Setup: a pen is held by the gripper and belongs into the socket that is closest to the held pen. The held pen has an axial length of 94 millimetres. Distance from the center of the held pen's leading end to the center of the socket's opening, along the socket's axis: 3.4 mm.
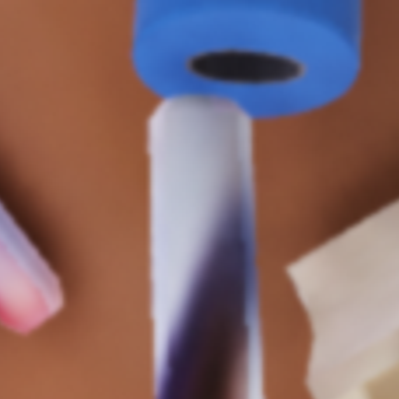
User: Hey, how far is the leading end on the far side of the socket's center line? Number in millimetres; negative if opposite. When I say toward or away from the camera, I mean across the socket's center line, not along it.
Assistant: +0.5
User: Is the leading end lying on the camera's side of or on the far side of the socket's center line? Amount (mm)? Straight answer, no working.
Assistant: far side, 0.5 mm
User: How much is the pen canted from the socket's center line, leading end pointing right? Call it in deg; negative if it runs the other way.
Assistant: -4.4
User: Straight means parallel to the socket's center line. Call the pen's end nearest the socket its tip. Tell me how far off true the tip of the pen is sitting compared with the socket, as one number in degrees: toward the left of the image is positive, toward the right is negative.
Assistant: 4.4°
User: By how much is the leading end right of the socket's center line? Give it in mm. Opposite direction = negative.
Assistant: -4.0
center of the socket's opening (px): (245, 67)
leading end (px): (198, 102)
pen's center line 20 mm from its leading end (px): (205, 315)
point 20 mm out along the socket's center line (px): (236, 277)
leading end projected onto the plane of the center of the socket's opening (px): (200, 68)
